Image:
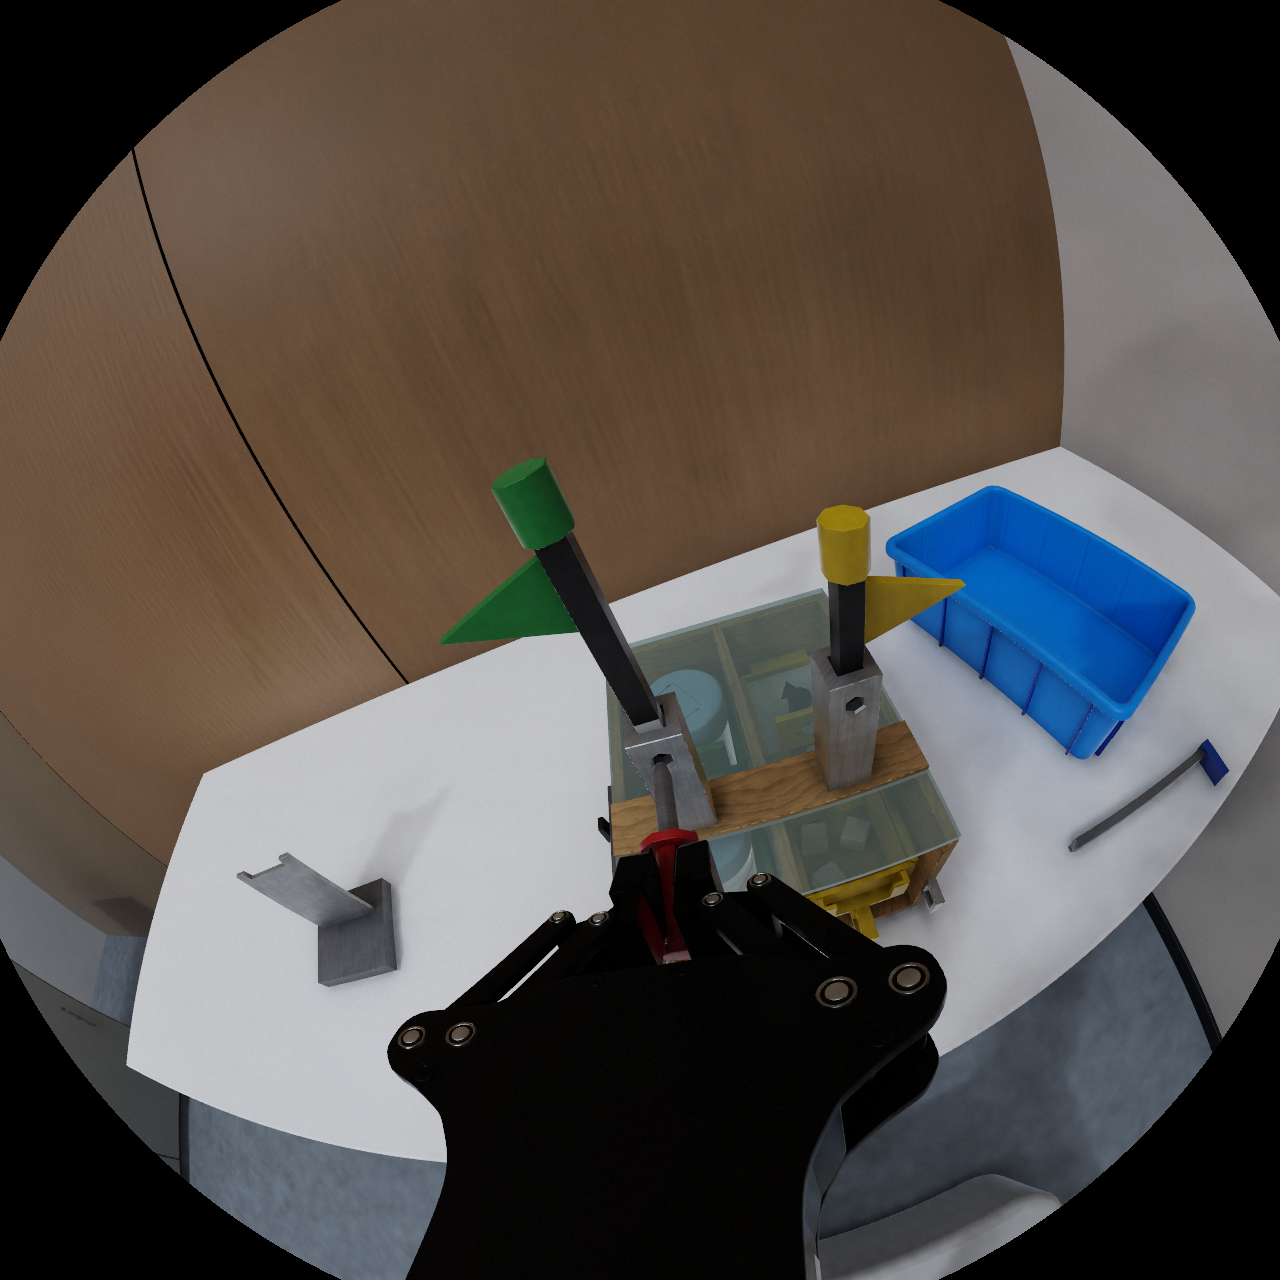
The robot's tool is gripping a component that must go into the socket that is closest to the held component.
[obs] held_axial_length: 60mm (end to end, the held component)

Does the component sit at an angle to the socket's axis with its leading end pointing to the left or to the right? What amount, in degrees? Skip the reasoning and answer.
right, 1°
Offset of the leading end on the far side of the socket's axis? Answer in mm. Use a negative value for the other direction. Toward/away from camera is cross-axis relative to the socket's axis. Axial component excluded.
-14.1
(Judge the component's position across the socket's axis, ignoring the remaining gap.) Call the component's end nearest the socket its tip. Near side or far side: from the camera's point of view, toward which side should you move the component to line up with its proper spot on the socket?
Far side
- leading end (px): (660, 764)
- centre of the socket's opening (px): (662, 761)
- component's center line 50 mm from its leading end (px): (679, 919)
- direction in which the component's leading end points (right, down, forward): [-0.08, -0.64, 0.76]
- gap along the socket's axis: 11.2 mm
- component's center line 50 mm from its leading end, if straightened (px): (681, 918)
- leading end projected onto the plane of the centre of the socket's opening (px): (656, 736)
